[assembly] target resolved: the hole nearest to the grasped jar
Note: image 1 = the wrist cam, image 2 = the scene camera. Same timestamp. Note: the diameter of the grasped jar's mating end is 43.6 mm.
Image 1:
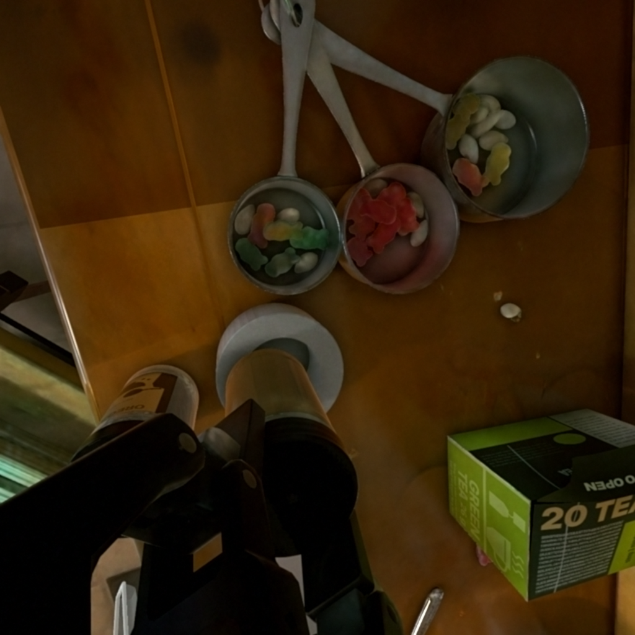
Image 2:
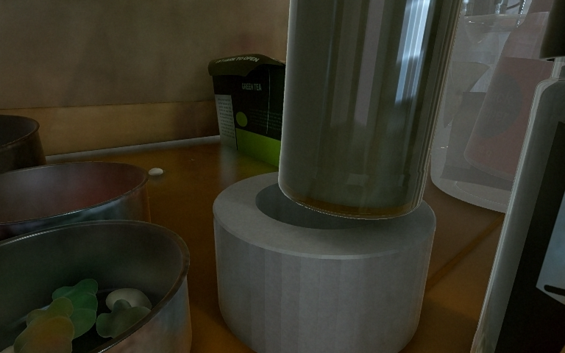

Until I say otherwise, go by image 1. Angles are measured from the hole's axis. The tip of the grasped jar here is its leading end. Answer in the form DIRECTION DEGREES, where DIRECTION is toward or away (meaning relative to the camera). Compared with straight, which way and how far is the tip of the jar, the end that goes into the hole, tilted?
toward 2.1
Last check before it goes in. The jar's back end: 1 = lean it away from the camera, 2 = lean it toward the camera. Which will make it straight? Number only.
2
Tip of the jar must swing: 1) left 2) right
1
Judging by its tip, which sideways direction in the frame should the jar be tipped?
Left
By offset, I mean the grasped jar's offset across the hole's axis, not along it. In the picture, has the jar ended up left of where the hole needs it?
Yes
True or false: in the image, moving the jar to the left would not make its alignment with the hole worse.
False
